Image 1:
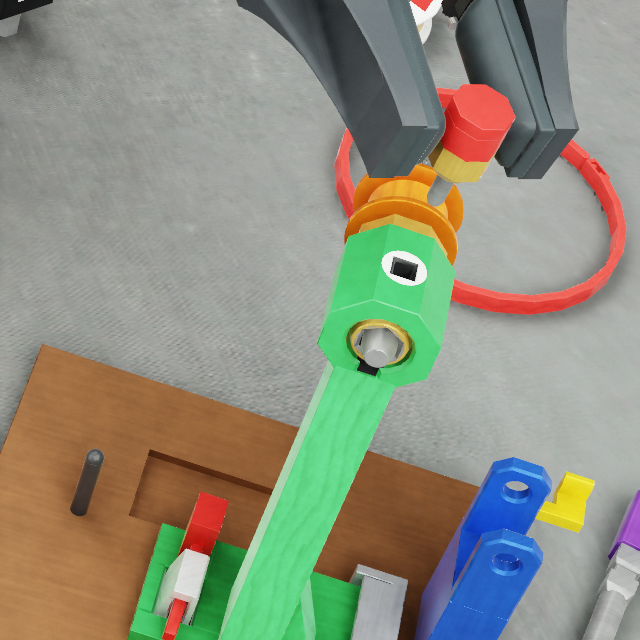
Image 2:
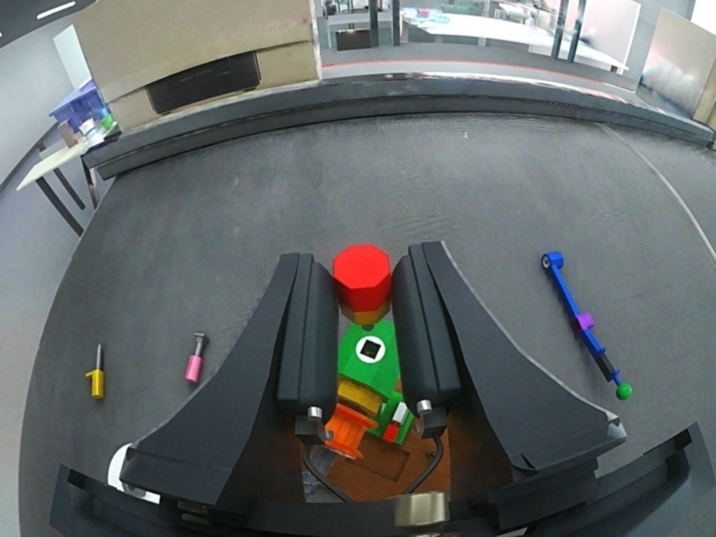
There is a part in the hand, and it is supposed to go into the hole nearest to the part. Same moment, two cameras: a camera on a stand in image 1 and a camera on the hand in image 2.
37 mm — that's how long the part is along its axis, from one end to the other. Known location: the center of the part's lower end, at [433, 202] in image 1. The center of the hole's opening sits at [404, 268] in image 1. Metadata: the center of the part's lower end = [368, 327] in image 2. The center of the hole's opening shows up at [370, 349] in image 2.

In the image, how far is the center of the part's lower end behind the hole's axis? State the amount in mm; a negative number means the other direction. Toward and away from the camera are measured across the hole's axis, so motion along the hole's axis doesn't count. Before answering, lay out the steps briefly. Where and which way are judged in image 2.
Image 2: bottom at [368, 327], hole at [370, 349]
Image 1: bottom at [433, 202], hole at [404, 268]
Let g be the gap along the axis, d the offset away from image 2's camera, and s the offset to the right in image 2
s ≈ -0.3 mm
In image 2 it looks 8.1 mm out along the axis: 0.36 g + 0.93 d = 8.1
In image 1 it looks 19.1 mm out along the axis: 0.75 g - 0.54 d - 0.39 s = 19.1
Solving: g = 24.7 mm, d = -0.9 mm
So: -0.9
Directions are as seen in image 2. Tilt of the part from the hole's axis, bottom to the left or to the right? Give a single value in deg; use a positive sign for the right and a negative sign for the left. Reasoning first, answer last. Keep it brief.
Bottom at [368, 327]
30 mm back along its center line: [362, 280]
If it were straight, that would be at [364, 285]
The difference has a component of 1.7 px to the left
At about 3.38 px/mm, that's 1.7 / 3.38 = 0.5 mm
Its top leans asin(0.5 / 30) = 1° that way, so its bottom points to the right
So: 1
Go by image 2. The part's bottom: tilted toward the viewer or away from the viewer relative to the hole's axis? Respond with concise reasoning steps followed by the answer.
If it were straight, the part would be seen about 25° from end-on
It's seen about 28° from end-on
Its top leans 28 - 25 = 3° away from the viewer, so its bottom points toward the viewer
So: toward
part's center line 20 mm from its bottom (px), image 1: [460, 151]
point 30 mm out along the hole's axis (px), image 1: [439, 190]
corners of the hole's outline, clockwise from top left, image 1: [394, 256], [417, 264], [413, 280], [391, 272]
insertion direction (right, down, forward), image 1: [-0.28, 0.66, 0.70]
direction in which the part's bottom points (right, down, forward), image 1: [-0.31, 0.61, 0.72]
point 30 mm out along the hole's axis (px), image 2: [368, 320]
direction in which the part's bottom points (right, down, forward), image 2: [0.08, 0.63, 0.77]
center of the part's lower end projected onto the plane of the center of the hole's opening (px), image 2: [369, 350]
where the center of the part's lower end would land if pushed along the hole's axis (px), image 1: [404, 266]
